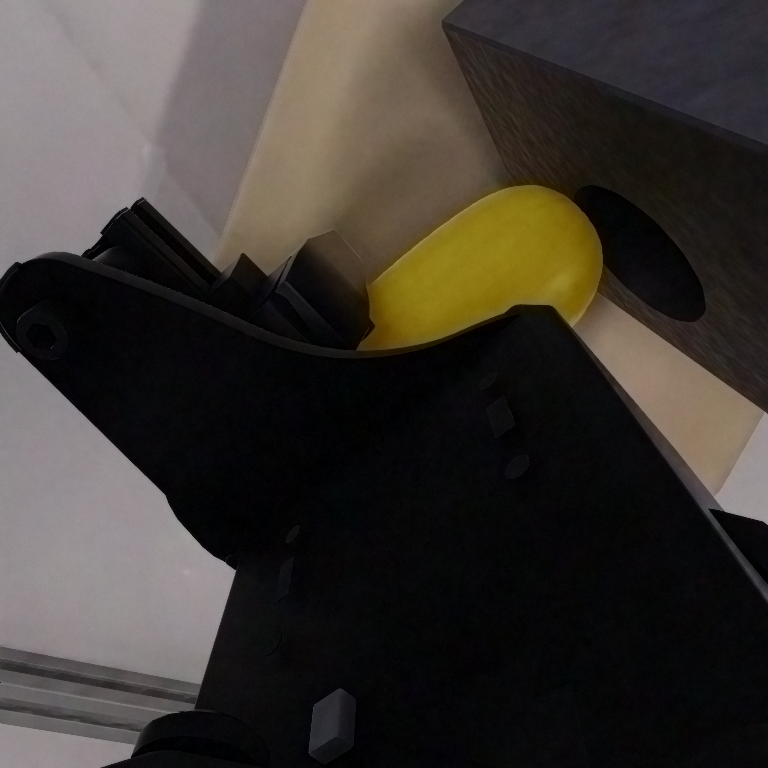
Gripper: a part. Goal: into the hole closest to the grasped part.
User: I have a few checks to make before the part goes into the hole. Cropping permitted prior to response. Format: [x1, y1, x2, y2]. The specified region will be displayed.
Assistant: [378, 0, 768, 390]
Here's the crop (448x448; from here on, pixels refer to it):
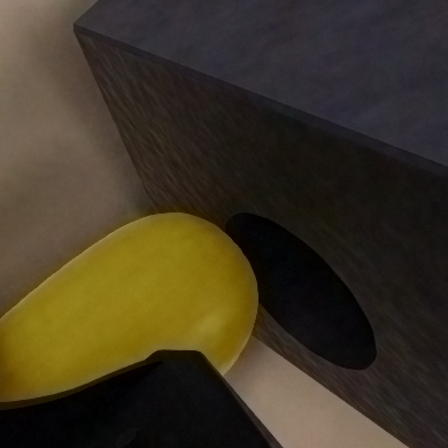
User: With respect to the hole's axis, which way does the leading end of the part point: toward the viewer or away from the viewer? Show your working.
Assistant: If it were straight, the part would be seen about 71° from end-on
It's seen about 75° from end-on
Its tail end leans 75 - 71 = 4° away from the viewer, so its leading end points toward the viewer
So: toward
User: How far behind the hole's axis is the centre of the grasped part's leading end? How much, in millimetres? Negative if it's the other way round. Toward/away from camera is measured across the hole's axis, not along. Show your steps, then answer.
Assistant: Leading end at (231,245), hole at (295,293)
Gap along the axis ≈ 1.1 mm
Pushed straight in, it lands at (236,241)
Its miss has a component of 8.8 px away from the viewer
Scale that way ≈ 2.38 px/mm
Offset = 8.8 / 2.38 = 3.7 mm
So: 3.7
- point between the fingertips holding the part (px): (2,417)
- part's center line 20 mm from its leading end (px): (135,331)
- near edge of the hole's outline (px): (333,269)
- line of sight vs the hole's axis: 70°
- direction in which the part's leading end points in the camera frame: [0.74, -0.66, -0.12]
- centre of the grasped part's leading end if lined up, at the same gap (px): (290,298)
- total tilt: 4°
